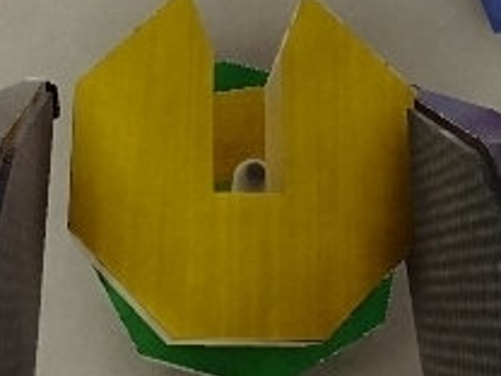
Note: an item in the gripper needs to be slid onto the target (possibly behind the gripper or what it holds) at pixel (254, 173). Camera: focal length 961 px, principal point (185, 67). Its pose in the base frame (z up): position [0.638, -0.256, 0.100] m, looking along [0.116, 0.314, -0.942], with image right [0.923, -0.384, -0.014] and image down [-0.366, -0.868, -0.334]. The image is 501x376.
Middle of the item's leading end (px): (234, 182)
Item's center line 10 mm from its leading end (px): (244, 163)
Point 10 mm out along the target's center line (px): (258, 155)
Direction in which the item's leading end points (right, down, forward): [-0.06, 0.31, 0.95]

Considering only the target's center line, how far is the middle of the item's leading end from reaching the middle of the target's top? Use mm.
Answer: Unclear when looking along the axis: roughly 10 to 24 mm. A side view would settle it.
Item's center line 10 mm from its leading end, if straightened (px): (238, 160)
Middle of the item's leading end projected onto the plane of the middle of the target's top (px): (229, 216)

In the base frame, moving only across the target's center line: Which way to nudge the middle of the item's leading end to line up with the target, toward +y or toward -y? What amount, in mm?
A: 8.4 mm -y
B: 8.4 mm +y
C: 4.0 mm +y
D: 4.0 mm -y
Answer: C

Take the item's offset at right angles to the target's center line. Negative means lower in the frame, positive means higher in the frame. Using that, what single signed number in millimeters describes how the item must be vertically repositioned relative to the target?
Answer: +5.8 mm

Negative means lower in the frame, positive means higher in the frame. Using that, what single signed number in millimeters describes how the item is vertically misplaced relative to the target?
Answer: -5.8 mm

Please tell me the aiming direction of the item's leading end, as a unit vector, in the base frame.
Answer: [-0.05, 0.05, -1.00]

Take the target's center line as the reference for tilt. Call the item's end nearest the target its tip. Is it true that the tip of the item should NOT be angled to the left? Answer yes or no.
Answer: yes

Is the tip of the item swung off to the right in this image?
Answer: No.

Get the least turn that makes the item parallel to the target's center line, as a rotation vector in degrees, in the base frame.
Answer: [-3, -3, 0]

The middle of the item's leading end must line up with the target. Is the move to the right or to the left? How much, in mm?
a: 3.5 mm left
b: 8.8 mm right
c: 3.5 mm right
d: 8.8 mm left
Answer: c

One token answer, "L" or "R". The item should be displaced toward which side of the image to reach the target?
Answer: R
